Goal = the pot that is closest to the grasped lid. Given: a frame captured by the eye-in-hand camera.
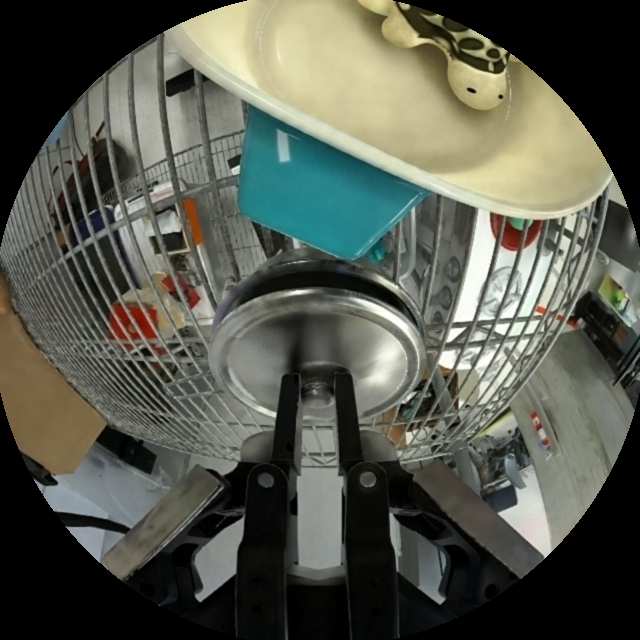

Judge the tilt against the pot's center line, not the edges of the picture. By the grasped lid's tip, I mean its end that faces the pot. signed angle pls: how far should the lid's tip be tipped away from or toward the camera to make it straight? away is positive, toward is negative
+1.8°
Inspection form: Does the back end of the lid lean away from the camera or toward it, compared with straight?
The back end leans 1.8° away from the camera.
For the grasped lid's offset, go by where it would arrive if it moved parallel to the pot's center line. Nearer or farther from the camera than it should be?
farther
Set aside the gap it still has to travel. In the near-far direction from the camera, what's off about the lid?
It's too far from the camera.
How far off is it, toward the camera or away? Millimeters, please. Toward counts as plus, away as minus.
-6 mm
